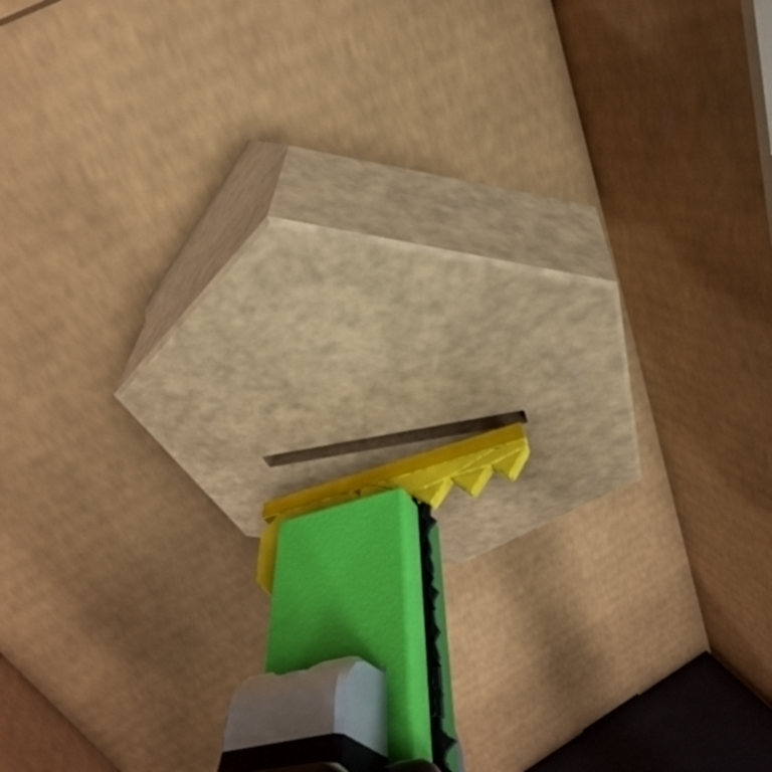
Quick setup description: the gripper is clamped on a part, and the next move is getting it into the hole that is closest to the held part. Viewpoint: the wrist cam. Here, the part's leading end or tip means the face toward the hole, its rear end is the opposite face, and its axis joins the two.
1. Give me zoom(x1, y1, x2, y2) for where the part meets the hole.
zoom(200, 170, 680, 650)
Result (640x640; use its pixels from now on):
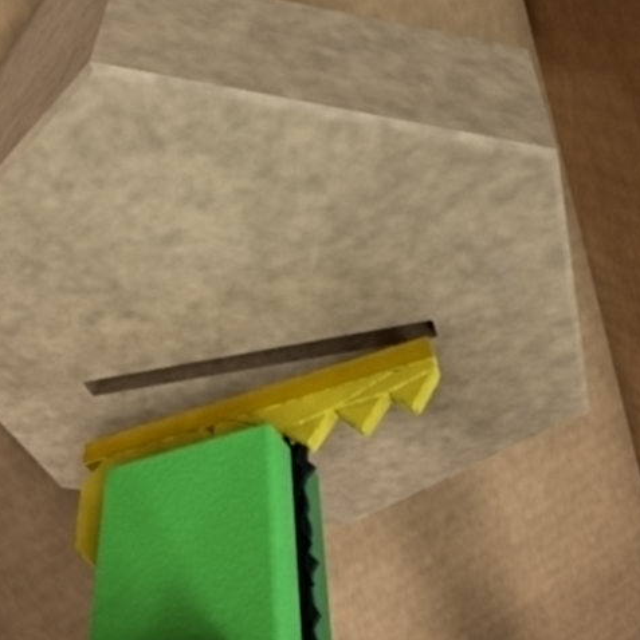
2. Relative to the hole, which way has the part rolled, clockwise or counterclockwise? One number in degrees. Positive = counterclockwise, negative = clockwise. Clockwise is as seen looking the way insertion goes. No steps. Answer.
6
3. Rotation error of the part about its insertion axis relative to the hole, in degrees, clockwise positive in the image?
-6
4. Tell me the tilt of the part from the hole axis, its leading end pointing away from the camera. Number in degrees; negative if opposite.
1
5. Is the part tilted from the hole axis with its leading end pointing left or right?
Left
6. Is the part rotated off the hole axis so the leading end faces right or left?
Left
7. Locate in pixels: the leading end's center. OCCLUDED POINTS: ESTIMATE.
(249, 398)
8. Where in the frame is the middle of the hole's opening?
(251, 360)
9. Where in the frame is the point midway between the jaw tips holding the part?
(216, 475)
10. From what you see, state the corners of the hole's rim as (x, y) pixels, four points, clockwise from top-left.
(81, 382), (432, 319), (437, 336), (93, 396)
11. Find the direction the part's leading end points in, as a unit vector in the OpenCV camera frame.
[-0.03, -0.73, 0.69]
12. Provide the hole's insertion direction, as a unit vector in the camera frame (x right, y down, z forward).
[0.05, -0.73, 0.68]
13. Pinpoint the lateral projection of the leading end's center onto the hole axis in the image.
(248, 400)
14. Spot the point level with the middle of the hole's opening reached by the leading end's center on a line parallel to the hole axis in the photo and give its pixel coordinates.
(252, 358)
